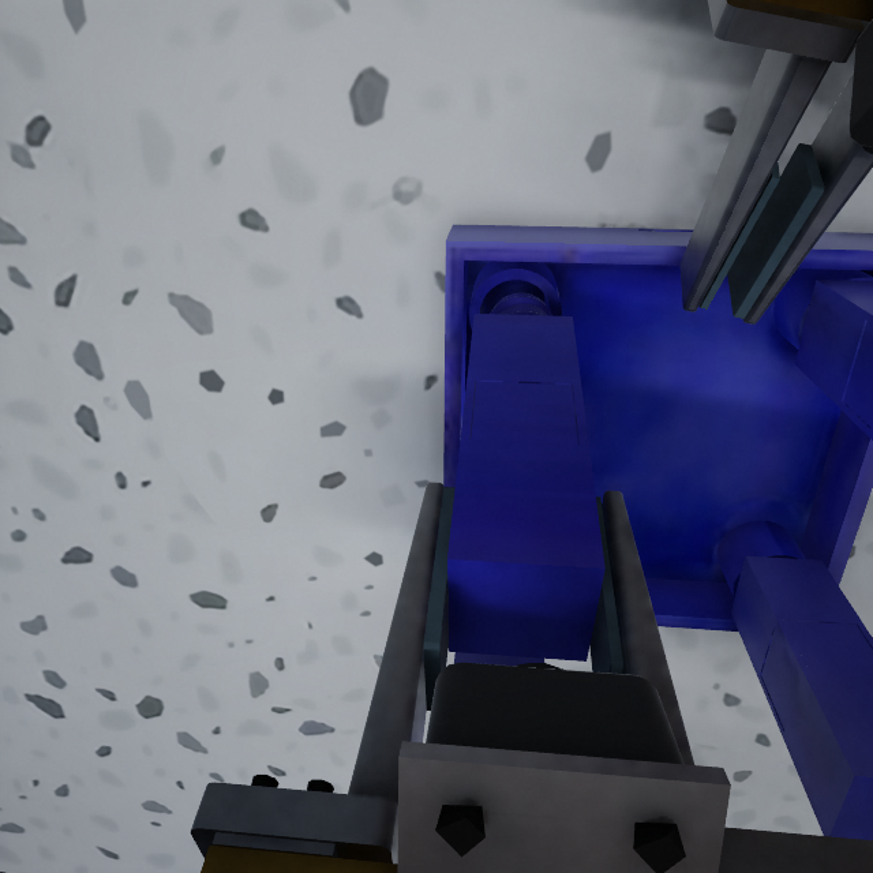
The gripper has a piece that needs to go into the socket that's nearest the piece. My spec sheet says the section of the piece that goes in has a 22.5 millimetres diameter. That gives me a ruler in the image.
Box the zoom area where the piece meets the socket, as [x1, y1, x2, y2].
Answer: [420, 220, 670, 470]
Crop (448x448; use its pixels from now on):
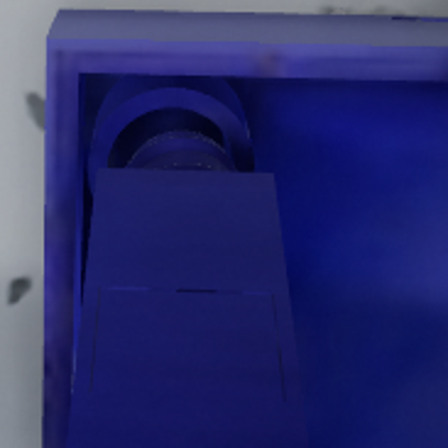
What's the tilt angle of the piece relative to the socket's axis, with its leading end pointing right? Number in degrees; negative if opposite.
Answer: +1
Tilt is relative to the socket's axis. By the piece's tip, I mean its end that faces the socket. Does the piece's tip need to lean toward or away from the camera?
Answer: It needs to lean away from the camera.
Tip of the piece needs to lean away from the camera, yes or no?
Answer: Yes
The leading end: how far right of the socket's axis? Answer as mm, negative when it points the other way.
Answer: +2
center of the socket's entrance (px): [170, 170]
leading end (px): [179, 177]
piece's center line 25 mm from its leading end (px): [180, 244]
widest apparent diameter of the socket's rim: 129 px
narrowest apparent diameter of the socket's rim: 122 px
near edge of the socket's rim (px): [168, 106]
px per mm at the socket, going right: 5.1
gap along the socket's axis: 5 mm
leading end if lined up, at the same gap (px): [170, 177]
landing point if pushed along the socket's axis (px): [179, 170]
